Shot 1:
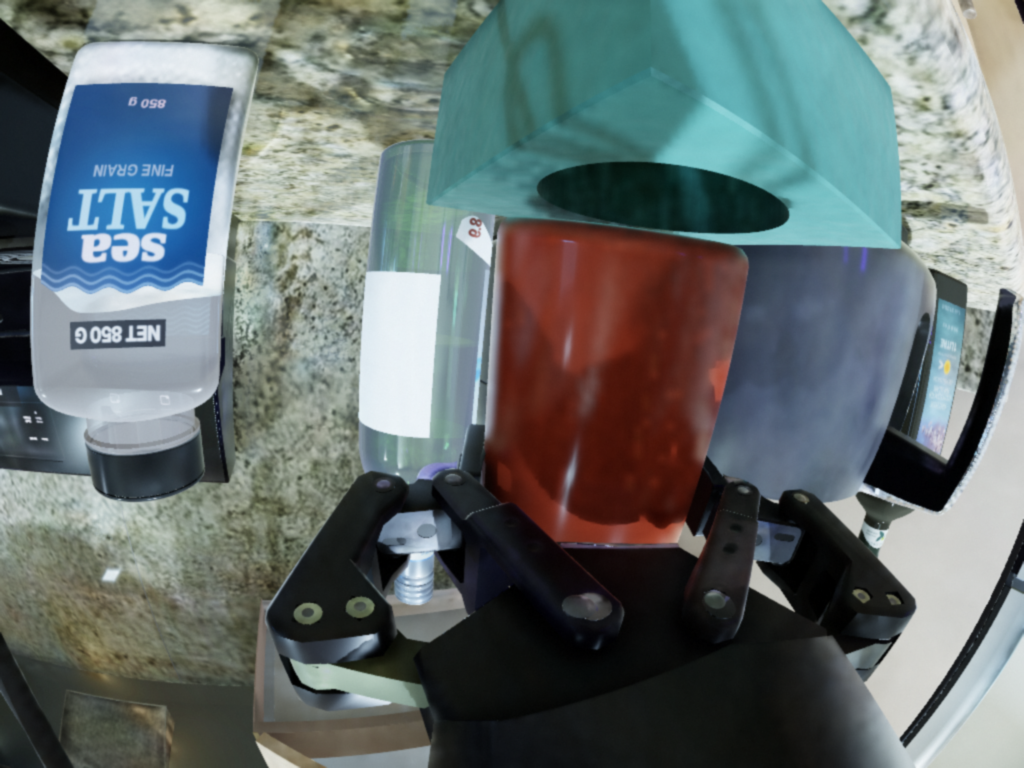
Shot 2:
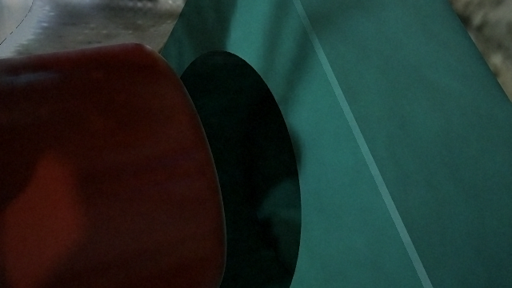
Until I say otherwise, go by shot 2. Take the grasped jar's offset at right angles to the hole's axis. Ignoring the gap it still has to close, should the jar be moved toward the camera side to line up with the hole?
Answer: Yes
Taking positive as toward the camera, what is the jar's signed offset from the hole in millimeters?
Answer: -9 mm
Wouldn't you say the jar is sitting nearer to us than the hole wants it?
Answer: No
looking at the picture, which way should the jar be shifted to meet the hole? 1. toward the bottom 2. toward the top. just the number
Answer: 1
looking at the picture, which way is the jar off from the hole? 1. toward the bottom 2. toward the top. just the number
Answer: 2
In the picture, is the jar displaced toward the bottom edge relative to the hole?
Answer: No
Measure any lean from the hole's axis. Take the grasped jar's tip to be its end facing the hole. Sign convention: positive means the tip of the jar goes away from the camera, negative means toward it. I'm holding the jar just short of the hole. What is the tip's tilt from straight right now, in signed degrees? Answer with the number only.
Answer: -6.4
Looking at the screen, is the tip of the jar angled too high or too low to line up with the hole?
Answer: Too high
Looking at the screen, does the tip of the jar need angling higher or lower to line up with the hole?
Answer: Lower
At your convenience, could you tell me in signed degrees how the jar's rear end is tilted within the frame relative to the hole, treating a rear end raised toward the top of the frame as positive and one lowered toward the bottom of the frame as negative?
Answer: -8.7°
